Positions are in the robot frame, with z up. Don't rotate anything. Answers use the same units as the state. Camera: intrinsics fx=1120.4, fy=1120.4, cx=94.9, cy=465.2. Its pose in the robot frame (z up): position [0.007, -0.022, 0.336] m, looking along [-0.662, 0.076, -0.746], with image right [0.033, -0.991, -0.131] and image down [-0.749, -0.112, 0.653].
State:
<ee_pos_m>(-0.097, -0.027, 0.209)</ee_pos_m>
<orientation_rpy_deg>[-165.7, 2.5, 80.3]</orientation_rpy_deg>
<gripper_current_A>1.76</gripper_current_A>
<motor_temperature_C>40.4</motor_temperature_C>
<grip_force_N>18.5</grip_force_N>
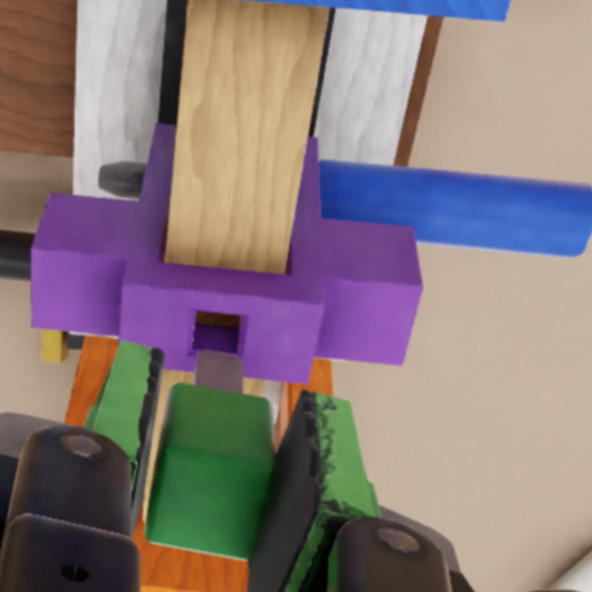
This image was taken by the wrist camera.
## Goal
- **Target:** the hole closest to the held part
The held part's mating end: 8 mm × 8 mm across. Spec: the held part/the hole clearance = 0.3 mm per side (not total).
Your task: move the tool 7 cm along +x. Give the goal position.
(-0.027, -0.027, 0.209)

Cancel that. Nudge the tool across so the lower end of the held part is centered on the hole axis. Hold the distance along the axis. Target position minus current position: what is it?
(0.000, 0.000, 0.000)
